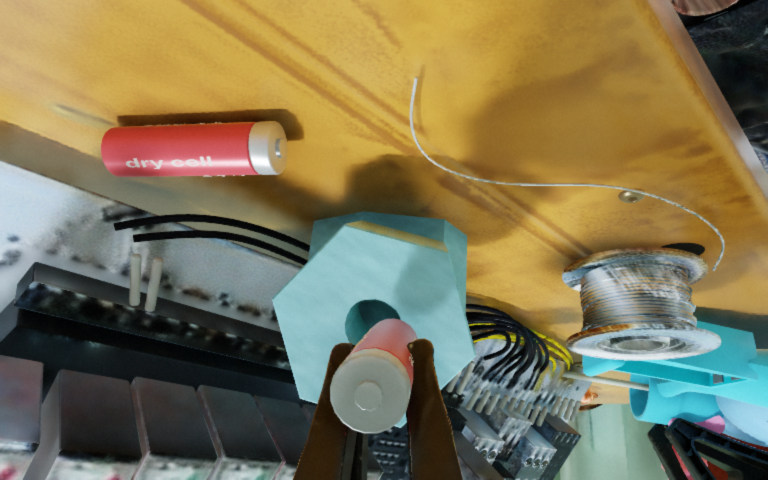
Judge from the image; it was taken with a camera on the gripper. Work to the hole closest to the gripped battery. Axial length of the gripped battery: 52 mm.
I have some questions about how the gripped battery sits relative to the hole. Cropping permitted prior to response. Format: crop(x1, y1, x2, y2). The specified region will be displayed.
crop(300, 250, 500, 450)
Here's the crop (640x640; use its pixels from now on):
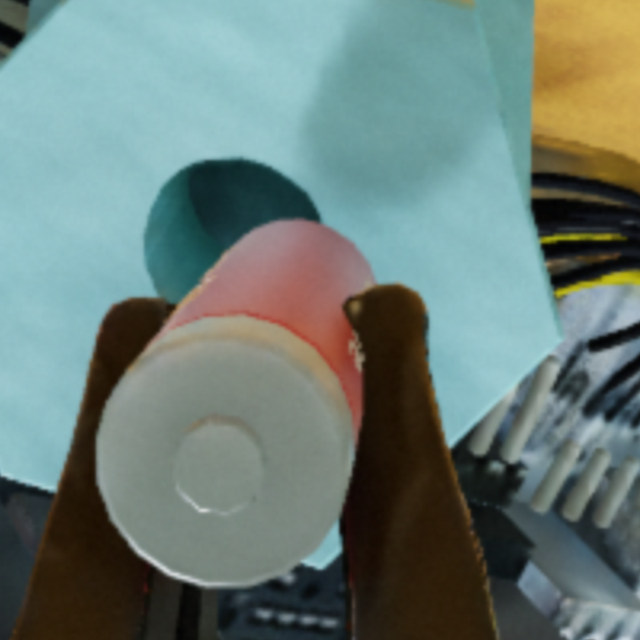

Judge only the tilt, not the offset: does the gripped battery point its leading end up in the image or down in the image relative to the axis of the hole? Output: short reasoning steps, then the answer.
Leading end at (296, 301)
50 mm back along its center line: (221, 460)
If it were straight, that would be at (239, 534)
The difference has a component of 72.9 px up in the image
At about 17.65 px/mm, that's 72.9 / 17.65 = 4.1 mm
Its rear end leans asin(4.1 / 50) = 5° that way, so its leading end points down in the image
Final answer: down

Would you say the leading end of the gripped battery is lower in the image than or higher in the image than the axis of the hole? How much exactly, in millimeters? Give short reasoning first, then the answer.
Leading end at (296, 301), hole at (232, 247)
Gap along the axis ≈ 5.5 mm
Pushed straight in, it lands at (300, 285)
Its miss has a component of 37.5 px down in the image
Scale that way ≈ 11.17 px/mm
Offset = 37.5 / 11.17 = 3.4 mm
Final answer: lower, 3.4 mm

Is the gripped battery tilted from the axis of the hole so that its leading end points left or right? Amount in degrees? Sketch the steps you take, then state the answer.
Leading end at (296, 301)
50 mm back along its center line: (221, 460)
If it were straight, that would be at (239, 534)
The difference has a component of 18.6 px left
At about 17.95 px/mm, that's 18.6 / 17.95 = 1.0 mm
Its rear end leans asin(1.0 / 50) = 1° that way, so its leading end points right
Final answer: right, 1 degree
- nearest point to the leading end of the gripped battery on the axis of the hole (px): (226, 261)
